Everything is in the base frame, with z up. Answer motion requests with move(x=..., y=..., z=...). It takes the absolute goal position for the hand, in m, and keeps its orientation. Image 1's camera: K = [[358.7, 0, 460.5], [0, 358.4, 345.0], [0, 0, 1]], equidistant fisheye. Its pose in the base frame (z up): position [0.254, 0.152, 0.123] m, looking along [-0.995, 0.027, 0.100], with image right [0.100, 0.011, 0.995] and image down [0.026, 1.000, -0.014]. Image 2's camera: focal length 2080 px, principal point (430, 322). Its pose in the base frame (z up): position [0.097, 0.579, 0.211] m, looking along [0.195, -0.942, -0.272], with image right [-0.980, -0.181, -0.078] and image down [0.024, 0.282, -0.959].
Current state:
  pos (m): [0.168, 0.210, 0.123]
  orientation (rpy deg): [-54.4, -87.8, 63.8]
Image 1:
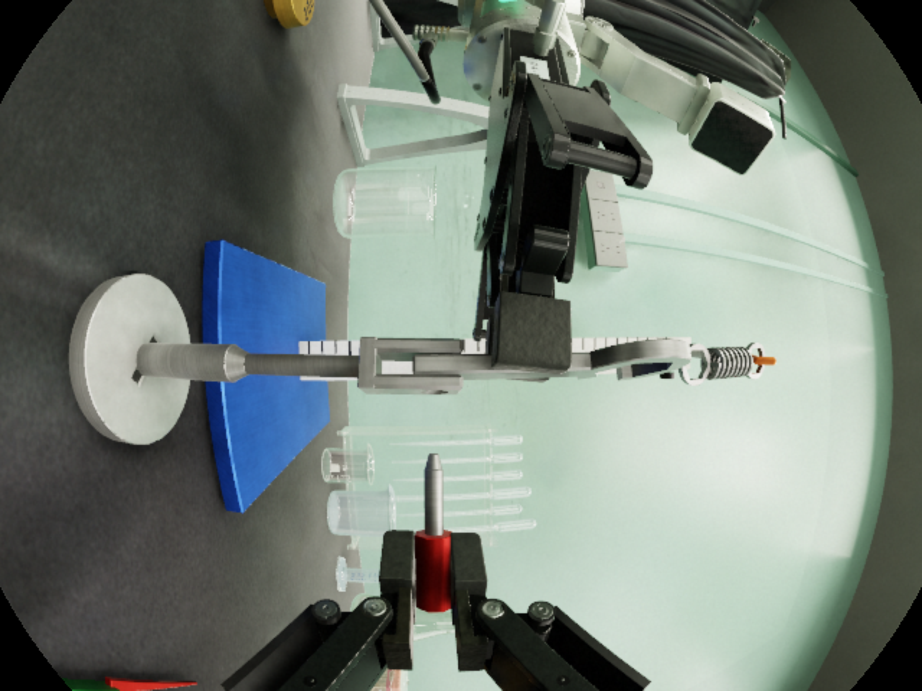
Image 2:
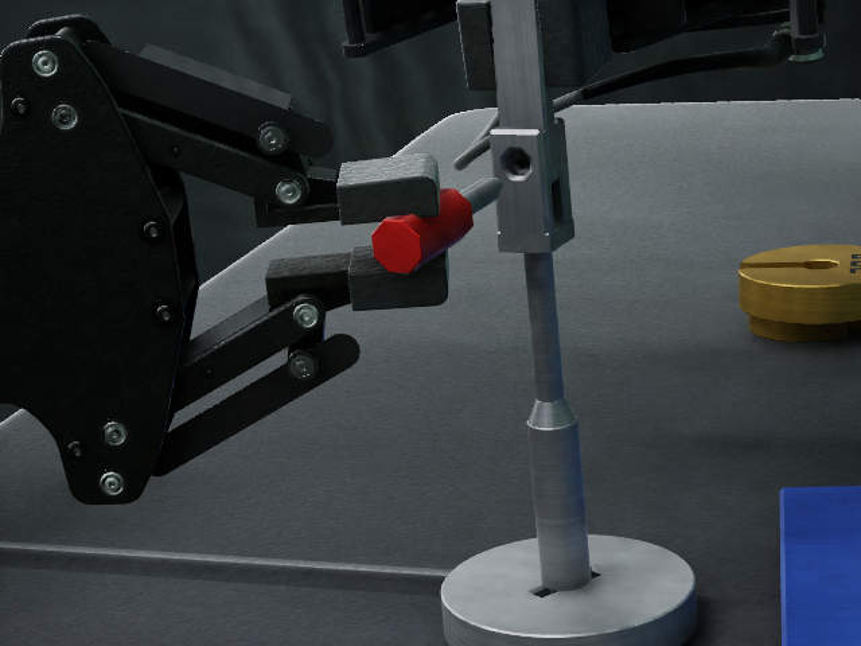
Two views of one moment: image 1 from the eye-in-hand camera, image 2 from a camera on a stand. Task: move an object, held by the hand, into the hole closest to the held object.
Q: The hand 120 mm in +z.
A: move(x=0.168, y=0.210, z=0.243)
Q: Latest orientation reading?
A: [-54.4, -87.8, 63.8]
